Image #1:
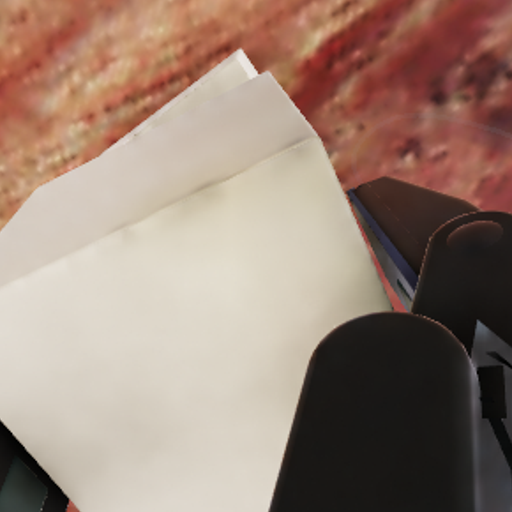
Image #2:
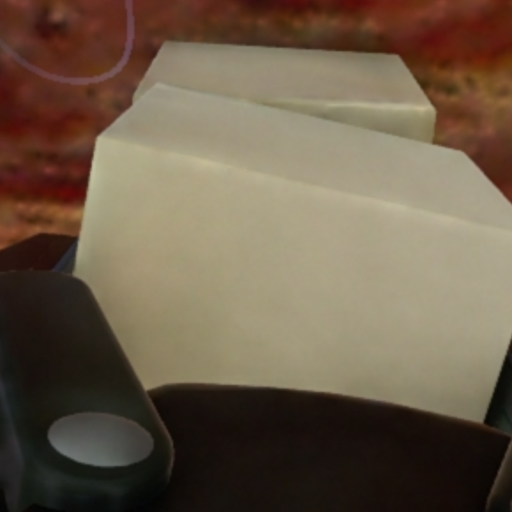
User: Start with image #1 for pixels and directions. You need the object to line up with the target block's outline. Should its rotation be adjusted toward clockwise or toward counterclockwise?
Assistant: It should be adjusted toward counterclockwise.

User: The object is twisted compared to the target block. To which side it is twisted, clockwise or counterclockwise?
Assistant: Clockwise

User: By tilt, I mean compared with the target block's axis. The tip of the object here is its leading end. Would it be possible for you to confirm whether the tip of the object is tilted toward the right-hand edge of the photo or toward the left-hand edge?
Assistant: It is tilted toward the left-hand edge.

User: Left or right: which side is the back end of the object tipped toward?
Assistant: Right

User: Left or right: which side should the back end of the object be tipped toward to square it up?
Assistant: Left

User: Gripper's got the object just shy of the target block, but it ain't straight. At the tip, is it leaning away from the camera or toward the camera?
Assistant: Toward
